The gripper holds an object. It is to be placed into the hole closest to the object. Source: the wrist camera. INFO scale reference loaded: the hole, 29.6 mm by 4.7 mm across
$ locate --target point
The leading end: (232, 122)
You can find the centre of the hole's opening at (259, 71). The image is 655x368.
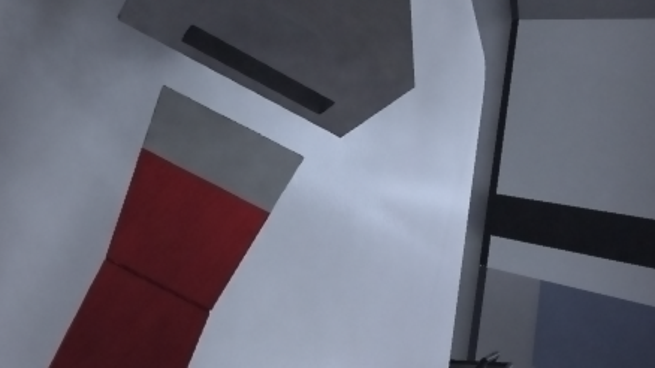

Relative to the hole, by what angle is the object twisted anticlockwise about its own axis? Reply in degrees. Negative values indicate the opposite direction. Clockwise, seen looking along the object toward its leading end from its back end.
+10
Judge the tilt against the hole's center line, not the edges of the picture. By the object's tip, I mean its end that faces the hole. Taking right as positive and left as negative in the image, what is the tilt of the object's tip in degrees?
11°
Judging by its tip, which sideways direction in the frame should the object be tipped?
Left
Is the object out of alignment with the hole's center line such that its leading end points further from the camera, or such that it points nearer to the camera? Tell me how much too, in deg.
13 deg nearer
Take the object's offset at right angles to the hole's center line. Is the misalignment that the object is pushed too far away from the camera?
Yes
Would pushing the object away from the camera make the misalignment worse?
Yes
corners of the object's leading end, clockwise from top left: (163, 83), (305, 156), (299, 160), (161, 90)
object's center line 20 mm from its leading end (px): (184, 225)
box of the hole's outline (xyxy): [179, 23, 336, 115]
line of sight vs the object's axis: 67 deg
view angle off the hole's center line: 46 deg
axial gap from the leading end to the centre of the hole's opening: 7.4 mm
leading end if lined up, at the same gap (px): (252, 103)
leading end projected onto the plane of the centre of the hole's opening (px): (239, 92)
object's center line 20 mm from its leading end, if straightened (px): (208, 223)
